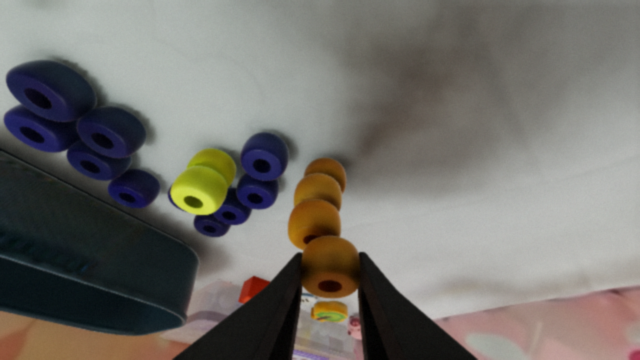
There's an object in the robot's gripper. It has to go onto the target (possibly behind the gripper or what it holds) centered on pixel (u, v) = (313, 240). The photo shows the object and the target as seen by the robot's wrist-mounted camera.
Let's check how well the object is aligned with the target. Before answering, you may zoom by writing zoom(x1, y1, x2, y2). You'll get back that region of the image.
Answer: zoom(240, 200, 400, 360)
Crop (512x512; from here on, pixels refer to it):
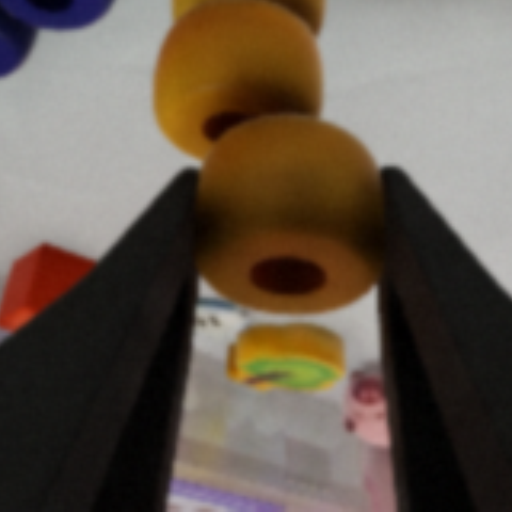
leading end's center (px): (290,160)
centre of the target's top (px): (235,131)
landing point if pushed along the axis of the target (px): (290,139)
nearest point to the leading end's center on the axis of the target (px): (233,152)

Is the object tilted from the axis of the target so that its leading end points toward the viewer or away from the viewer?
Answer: away

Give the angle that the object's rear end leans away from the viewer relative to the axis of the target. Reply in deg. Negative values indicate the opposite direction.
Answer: -5

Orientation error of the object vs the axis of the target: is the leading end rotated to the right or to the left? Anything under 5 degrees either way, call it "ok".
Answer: ok

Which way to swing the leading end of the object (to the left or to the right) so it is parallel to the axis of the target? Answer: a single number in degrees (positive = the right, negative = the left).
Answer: -1

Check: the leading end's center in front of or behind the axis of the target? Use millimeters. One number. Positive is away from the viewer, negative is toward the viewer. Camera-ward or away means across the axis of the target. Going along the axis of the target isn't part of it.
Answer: 1.5
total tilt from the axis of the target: 5 degrees
